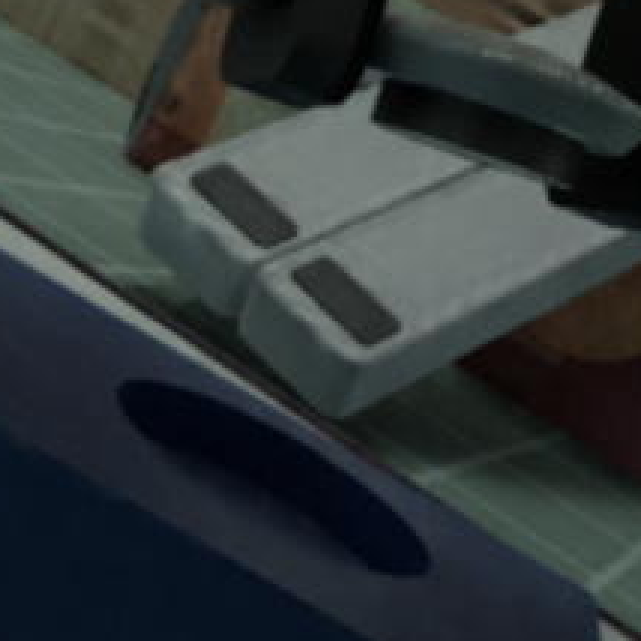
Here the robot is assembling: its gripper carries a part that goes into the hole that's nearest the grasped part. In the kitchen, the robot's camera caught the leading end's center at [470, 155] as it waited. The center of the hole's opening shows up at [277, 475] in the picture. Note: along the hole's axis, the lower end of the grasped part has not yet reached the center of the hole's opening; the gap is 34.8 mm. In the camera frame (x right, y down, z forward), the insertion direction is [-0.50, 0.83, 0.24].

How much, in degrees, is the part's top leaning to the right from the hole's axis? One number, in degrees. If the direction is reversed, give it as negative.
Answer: -12

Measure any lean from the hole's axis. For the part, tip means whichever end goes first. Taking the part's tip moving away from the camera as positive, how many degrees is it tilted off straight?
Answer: -6°

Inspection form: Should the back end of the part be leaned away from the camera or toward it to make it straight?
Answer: The back end should be leaned 6° toward the camera.

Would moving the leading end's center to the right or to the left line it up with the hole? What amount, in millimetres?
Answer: 0.5 mm left
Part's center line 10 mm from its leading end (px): [506, 46]
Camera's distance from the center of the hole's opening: 18.2 cm
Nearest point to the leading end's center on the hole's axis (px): [466, 152]
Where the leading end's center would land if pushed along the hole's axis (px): [281, 478]
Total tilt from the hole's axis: 14 deg
